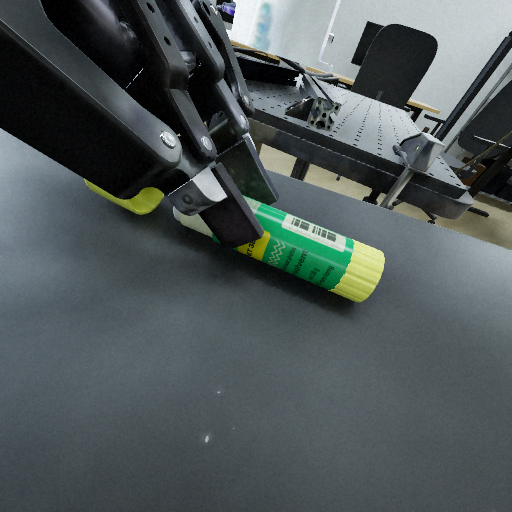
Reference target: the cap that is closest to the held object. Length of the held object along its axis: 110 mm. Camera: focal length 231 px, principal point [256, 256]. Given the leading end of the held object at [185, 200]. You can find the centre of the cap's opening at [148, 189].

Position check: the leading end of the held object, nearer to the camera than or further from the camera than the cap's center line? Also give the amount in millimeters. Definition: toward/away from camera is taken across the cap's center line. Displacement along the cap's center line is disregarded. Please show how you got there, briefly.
Leading end at [185, 200], cap at [148, 189]
Gap along the axis ≈ 18.9 mm
Pushed straight in, it lands at [158, 187]
Its miss has a component of 7.8 px further from the camera
Scale that way ≈ 1.15 px/mm
Offset = 7.8 / 1.15 = 6.8 mm
Final answer: Further, 6.8 mm

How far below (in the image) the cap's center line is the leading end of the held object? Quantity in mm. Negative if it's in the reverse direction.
-3.4

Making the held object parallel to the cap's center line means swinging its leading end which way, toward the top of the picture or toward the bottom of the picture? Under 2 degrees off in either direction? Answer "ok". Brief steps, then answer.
Leading end at [185, 200]
50 mm back along its center line: [265, 233]
If it were straight, that would be at [262, 237]
The difference has a component of 4.8 px toward the top of the picture
At about 1.82 px/mm, that's 4.8 / 1.82 = 2.6 mm
Its back end leans asin(2.6 / 50) = 3° that way, so its leading end points toward the bottom of the picture
Final answer: Up

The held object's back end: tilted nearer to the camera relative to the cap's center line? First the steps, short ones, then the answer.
If it were straight, the held object would be seen about 61° from end-on
It's seen about 65° from end-on
Its back end leans 65 - 61 = 4° further from the camera, so its leading end points nearer to the camera
Final answer: No
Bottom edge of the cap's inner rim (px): [138, 212]
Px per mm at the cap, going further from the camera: 1.2
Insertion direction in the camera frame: [-0.89, -0.44, 0.14]
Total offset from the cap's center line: 7.6 mm
